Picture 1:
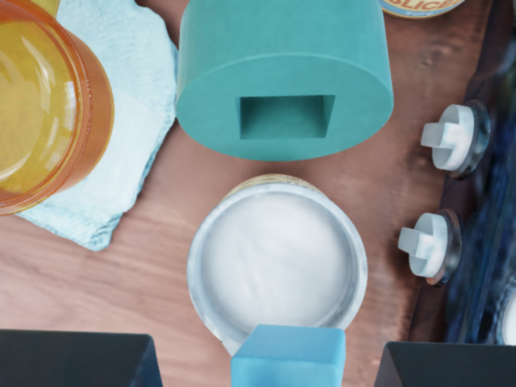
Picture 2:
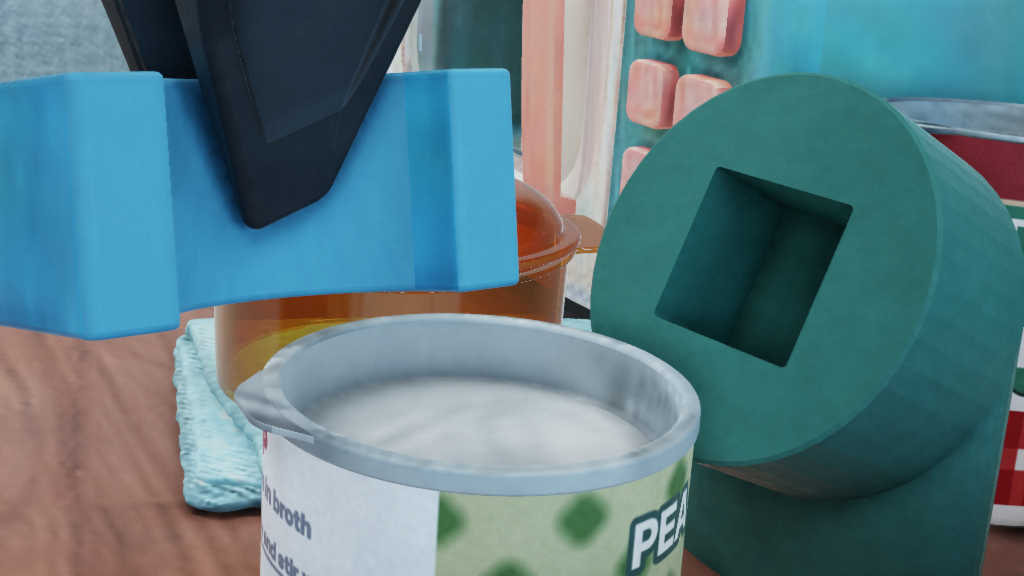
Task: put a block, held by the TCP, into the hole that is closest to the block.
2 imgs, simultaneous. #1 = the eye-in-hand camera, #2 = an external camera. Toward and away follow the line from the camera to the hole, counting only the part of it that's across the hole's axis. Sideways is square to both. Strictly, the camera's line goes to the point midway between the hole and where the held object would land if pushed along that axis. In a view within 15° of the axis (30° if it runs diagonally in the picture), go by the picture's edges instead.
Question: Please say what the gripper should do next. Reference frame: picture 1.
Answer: Swing the block's rear end 23 degrees towards the camera, pivoting on its leading end. Roll it 13 degrees clockwise, as seen from its rear end. Shift the block 10 mm towards the camera. Then push it straight in.
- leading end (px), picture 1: (291, 341)
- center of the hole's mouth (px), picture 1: (283, 119)
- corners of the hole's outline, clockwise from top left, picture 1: (234, 97), (335, 94), (325, 137), (240, 139)
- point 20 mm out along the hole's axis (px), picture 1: (285, 174)
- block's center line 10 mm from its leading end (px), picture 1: (292, 373)
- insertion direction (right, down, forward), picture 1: [-0.01, -0.94, 0.34]
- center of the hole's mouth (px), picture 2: (749, 262)
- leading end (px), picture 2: (449, 177)
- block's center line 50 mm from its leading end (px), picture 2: (120, 200)
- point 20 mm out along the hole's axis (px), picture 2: (682, 226)
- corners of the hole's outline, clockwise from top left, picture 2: (717, 165), (854, 206), (784, 368), (652, 315)
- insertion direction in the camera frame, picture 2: [0.66, 0.28, 0.70]
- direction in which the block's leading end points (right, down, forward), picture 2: [0.76, -0.10, 0.65]
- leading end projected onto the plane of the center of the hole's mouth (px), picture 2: (728, 314)
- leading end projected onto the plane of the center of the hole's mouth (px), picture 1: (284, 132)
